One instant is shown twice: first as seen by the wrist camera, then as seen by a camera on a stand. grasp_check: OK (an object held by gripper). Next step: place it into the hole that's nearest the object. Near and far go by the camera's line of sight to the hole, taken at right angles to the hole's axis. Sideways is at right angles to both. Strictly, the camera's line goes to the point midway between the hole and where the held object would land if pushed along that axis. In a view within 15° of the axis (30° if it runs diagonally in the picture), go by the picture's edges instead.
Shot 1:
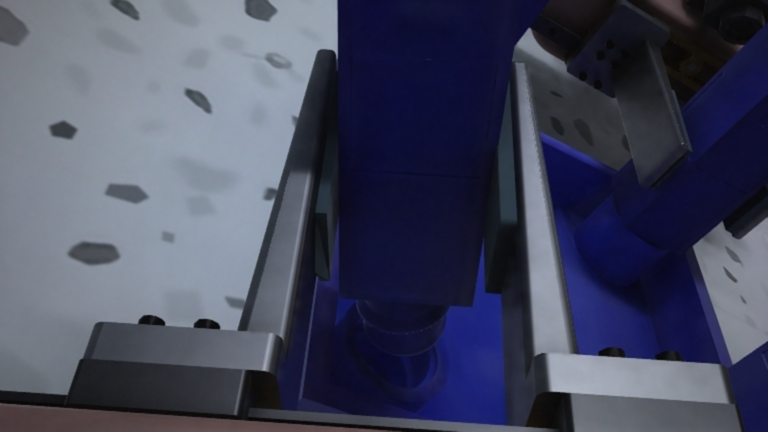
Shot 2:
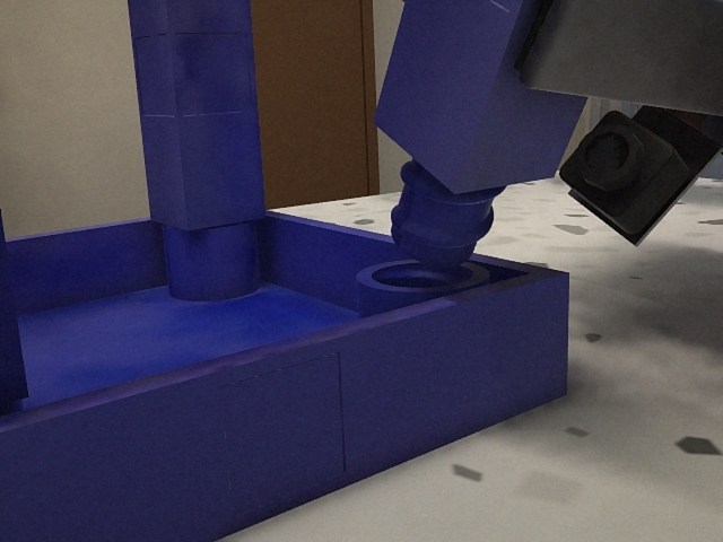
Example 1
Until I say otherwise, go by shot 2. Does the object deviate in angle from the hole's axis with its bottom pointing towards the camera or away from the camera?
away
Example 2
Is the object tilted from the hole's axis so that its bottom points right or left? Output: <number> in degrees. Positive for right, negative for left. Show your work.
Bottom at x=431, y=242
50 mm back along its center line: x=499, y=46
If it were straight, that would be at x=426, y=25
The difference has a component of 68.8 px right
At about 4.67 px/mm, that's 68.8 / 4.67 = 14.7 mm
Its rear end leans asin(14.7 / 50) = 17° that way, so its bottom points left
Answer: -17
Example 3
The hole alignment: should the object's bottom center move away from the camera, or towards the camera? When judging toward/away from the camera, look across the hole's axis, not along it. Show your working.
Shot 2: bottom at x=431, y=242, hole at x=422, y=274
Shot 1: bottom at x=403, y=325, hole at x=397, y=346
Let g be the gap along the axis, d the offset away from shot 2's camera, and s the offset to the right in shot 2
s ≈ 2.3 mm
In shot 2 it looks 7.7 mm out along the axis: 0.97 g + 0.25 d = 7.7
In shot 1 it looks -2.5 mm across the axis (right is positive): 0.98 d - 0.18 s = -2.5
Solving: g = 8.5 mm, d = -2.1 mm
Answer: away
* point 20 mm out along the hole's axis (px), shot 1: x=436, y=304
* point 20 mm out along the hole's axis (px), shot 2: x=420, y=193
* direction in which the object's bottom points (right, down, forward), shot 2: [-0.23, 0.79, 0.57]
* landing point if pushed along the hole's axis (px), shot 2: x=431, y=276
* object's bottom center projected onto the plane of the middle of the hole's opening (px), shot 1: x=387, y=343
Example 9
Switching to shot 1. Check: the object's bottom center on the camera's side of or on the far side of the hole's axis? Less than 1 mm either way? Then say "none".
camera's side
